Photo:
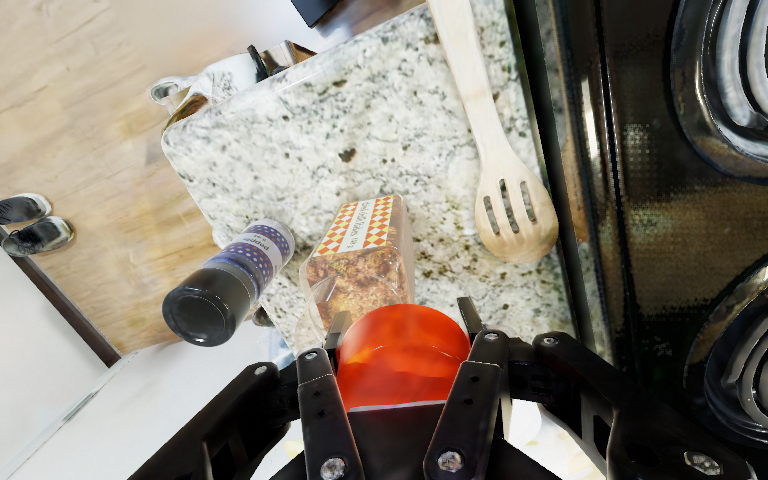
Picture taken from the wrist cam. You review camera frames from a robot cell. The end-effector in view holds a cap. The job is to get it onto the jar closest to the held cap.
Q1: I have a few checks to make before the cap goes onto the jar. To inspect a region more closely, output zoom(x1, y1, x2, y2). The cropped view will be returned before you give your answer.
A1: zoom(240, 110, 610, 480)
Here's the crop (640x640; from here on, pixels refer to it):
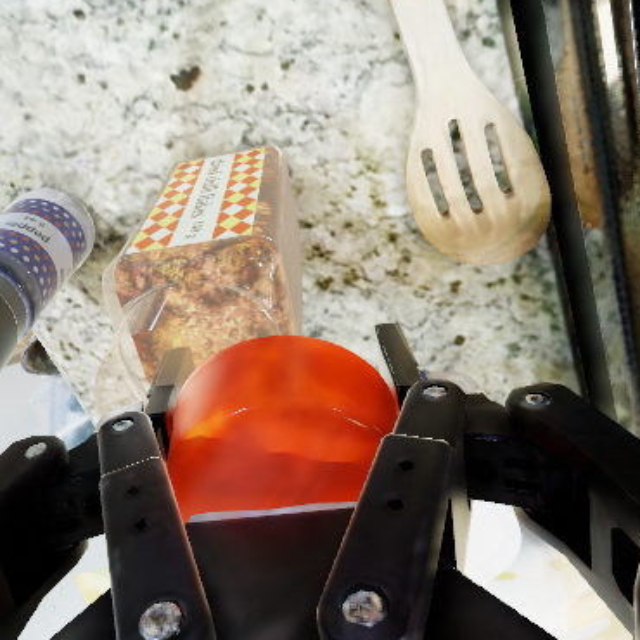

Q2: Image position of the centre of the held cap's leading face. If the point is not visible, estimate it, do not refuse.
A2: [285, 424]

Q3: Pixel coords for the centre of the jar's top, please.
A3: [188, 407]

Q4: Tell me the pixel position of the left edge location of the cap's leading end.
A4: [174, 414]

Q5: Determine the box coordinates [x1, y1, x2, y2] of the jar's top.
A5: [92, 326, 284, 477]

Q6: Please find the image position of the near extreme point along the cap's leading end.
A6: [299, 333]

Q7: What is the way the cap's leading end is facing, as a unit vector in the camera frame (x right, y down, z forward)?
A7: [0.04, -0.42, 0.91]

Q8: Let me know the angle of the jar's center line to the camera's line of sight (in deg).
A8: 43°

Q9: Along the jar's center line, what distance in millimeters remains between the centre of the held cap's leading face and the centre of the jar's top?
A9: 3 mm

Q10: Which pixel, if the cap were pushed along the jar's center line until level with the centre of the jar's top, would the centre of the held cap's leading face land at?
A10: [285, 415]

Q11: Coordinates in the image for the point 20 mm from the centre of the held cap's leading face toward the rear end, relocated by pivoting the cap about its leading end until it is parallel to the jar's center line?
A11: [285, 490]

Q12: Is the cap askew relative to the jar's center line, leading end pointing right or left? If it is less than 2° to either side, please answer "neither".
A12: neither
